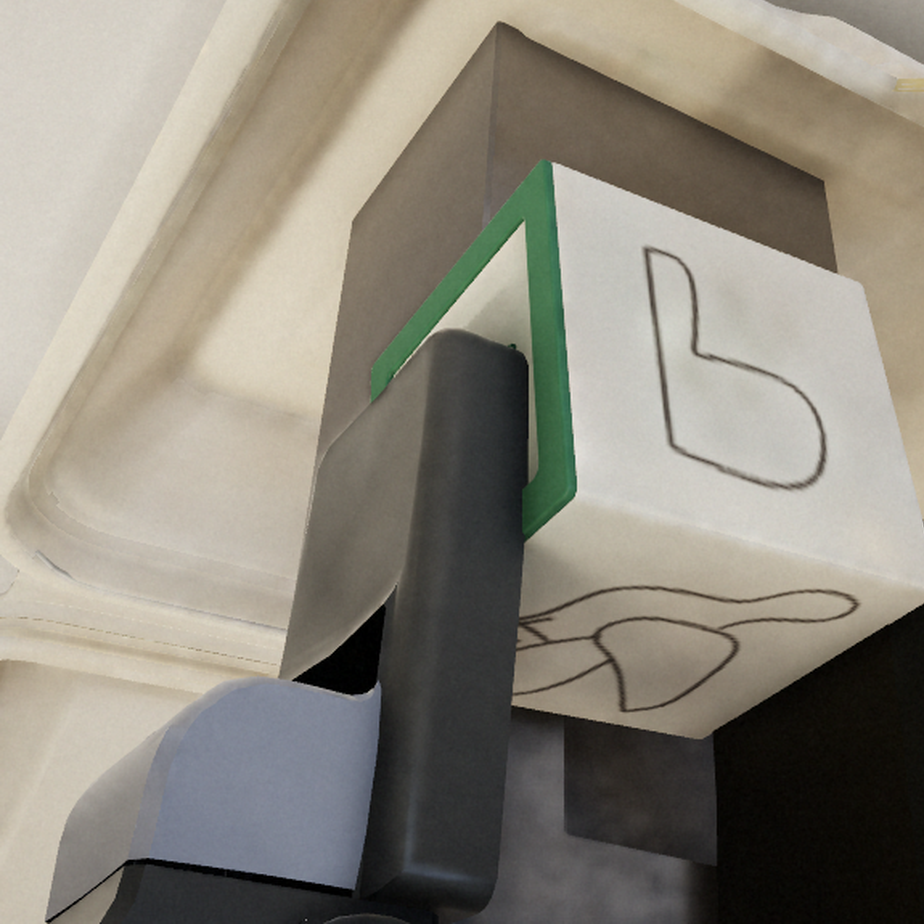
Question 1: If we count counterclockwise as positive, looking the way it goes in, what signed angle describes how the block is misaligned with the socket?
3.4°
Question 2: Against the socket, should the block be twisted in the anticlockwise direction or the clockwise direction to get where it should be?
clockwise
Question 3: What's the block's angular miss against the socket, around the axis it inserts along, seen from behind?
3.4 degrees counterclockwise
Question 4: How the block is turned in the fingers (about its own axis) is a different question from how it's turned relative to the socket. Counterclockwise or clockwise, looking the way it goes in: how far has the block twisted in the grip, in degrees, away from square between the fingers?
counterclockwise, 4.4 degrees
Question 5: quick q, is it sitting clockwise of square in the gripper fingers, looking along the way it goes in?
no
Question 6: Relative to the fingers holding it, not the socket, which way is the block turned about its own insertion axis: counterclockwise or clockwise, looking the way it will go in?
Counterclockwise
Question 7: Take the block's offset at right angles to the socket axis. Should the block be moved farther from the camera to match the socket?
Yes
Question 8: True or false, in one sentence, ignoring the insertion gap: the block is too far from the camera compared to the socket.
False, it is not too far from the camera.
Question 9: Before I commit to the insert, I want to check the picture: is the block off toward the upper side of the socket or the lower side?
It's off toward the upper side in the picture.
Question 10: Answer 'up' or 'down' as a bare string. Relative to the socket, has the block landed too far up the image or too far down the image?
up
